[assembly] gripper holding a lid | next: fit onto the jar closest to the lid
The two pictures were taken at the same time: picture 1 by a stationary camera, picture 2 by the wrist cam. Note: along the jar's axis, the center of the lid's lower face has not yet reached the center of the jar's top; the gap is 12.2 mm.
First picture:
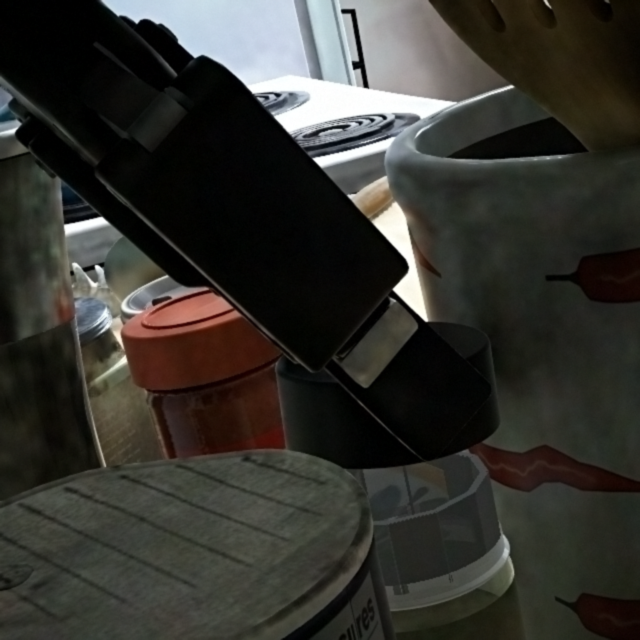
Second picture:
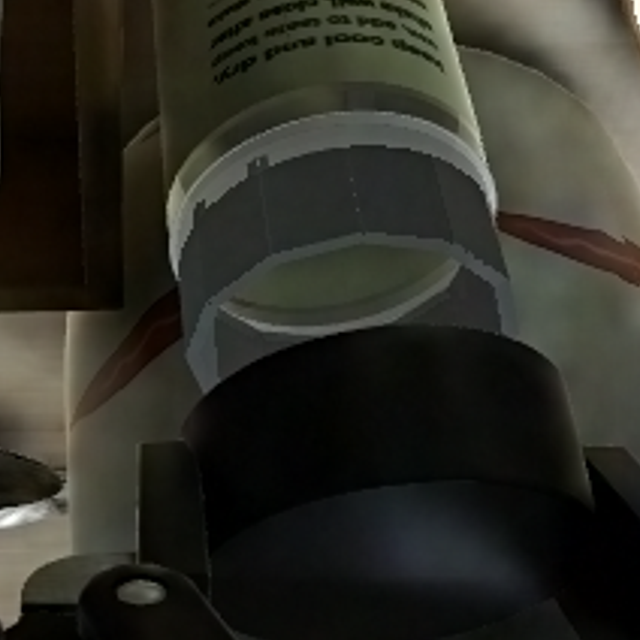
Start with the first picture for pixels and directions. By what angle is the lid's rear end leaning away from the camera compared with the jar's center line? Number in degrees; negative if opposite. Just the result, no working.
+2
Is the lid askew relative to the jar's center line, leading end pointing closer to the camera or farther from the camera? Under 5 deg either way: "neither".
neither
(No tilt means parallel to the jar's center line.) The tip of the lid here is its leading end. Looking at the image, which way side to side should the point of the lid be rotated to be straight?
Right
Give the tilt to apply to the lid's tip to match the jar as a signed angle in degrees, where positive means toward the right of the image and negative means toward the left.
+4°
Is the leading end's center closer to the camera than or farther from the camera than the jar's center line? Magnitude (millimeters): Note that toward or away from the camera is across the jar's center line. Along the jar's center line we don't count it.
Farther, 1.4 mm
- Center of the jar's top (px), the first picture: (394, 483)
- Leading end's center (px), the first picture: (392, 431)
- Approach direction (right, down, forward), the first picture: [0.21, 0.94, 0.27]
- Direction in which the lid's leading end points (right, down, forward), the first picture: [0.15, 0.96, 0.24]
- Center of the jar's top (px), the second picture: (352, 346)
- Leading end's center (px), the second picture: (368, 432)
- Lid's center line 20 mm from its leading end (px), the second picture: (393, 576)
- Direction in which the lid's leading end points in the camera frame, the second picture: [-0.03, -0.82, 0.57]
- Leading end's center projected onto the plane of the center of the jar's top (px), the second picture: (355, 358)
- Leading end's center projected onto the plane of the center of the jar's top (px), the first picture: (402, 479)
